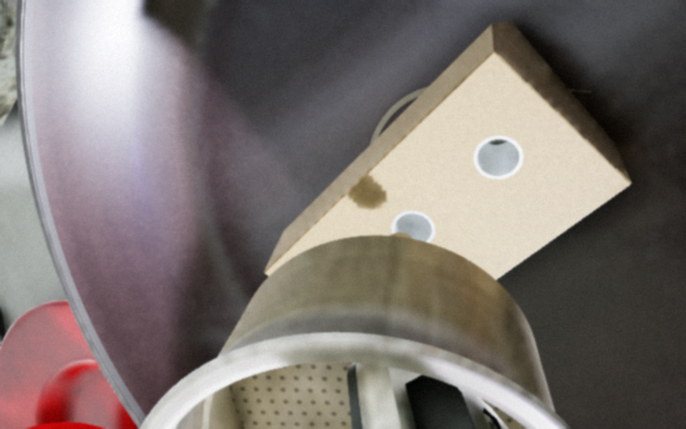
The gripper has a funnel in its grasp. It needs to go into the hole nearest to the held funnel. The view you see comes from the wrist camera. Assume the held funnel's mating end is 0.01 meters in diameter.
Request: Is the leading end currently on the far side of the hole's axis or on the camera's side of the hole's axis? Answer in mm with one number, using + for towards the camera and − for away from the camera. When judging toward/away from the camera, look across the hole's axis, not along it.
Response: 0

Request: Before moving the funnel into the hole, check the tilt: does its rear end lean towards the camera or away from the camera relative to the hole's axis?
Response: towards

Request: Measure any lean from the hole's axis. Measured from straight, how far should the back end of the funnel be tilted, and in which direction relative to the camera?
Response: 10°, away from the camera

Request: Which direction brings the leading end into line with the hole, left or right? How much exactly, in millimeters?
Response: right, 3 mm

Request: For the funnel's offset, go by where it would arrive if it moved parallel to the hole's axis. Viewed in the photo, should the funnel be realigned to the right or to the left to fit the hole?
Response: Right

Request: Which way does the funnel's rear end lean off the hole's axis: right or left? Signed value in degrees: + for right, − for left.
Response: 2

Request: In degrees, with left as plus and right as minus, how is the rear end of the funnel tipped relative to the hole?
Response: -2°

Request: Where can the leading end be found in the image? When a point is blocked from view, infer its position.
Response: [399, 248]

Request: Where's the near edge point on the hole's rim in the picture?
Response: [416, 213]

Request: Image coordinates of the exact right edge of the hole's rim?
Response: [431, 232]

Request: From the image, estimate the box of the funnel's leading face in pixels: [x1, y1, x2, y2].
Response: [382, 232, 417, 264]

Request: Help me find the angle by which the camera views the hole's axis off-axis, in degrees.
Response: 33°

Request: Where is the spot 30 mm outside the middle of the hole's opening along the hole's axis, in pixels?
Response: [402, 293]

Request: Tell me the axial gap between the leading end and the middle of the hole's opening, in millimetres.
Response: 11 mm

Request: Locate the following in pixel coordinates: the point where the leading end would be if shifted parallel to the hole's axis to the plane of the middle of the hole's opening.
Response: [403, 227]

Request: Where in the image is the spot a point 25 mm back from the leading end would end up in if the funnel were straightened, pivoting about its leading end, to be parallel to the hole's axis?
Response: [388, 306]

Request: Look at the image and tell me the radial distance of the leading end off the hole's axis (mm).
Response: 3 mm
